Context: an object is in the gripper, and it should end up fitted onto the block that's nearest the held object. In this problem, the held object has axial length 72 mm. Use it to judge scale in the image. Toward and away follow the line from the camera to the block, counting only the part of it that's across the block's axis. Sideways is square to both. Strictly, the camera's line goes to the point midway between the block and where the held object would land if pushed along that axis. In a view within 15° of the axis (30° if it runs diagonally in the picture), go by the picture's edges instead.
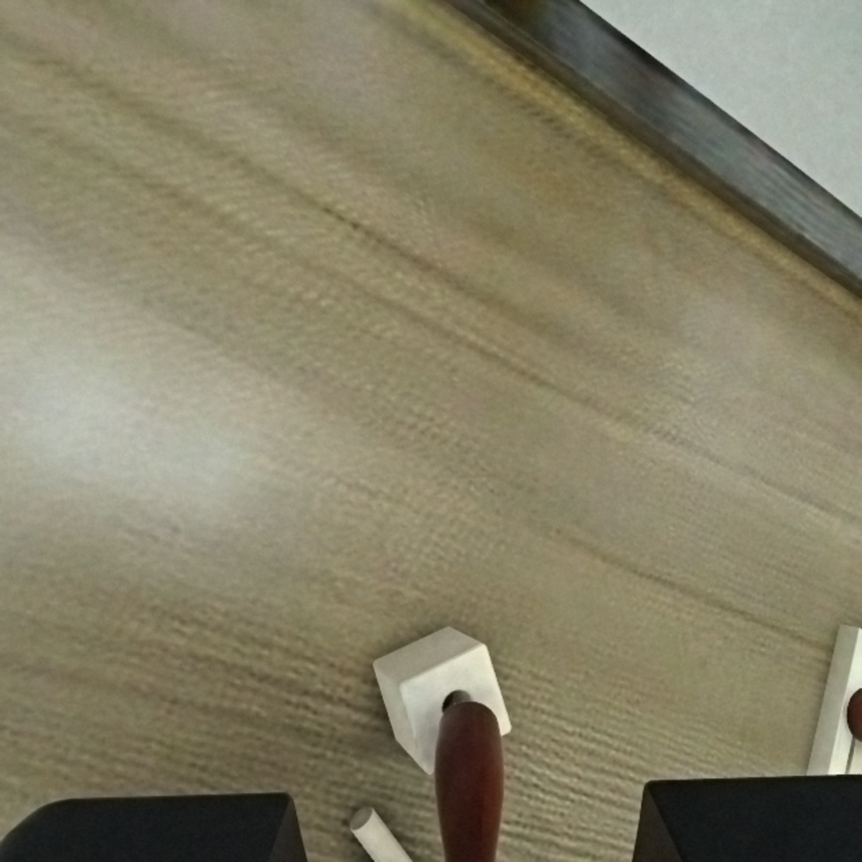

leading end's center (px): (468, 726)
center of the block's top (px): (458, 708)
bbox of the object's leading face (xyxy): [438, 699, 498, 752]
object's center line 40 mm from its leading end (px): (474, 840)
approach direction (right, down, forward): [-0.38, 0.08, 0.92]
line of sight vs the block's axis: 30°
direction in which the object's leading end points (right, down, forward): [0.03, -0.20, 0.98]
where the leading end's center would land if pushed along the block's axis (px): (458, 717)
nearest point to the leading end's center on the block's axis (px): (468, 716)
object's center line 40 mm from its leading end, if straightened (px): (543, 785)
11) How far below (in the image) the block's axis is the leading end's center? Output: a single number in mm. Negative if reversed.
+2.0
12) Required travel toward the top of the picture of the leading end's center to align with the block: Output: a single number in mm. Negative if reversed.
+2.0
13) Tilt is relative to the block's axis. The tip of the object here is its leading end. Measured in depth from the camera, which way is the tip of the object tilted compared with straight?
Away from the camera
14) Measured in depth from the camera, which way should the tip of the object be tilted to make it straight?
Toward the camera
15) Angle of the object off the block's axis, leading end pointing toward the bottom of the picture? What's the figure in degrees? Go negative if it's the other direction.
-28
